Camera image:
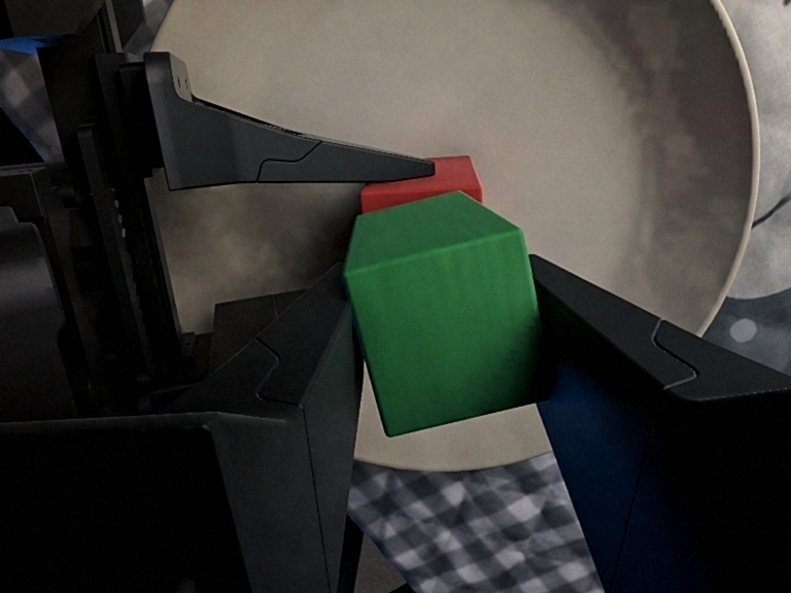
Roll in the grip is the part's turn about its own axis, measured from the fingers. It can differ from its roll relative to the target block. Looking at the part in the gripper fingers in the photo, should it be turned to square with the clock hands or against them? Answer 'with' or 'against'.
with
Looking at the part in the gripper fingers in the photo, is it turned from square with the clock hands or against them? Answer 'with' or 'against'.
against
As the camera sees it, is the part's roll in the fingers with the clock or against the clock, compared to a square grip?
against the clock
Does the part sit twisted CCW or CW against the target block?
It sits twisted 10° CCW.
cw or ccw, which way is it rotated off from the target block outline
ccw
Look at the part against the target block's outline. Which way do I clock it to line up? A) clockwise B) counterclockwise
A
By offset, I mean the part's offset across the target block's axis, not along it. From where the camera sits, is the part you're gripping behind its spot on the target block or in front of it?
Behind
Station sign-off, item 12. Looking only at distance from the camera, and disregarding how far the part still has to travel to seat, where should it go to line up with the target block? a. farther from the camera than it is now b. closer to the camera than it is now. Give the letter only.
b
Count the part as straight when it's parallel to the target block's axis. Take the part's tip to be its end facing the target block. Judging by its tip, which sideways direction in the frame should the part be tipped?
Right
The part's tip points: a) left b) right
a
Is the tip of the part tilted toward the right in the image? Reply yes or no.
no
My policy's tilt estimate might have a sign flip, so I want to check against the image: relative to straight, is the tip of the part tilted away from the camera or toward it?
The tip is tilted away from the camera.
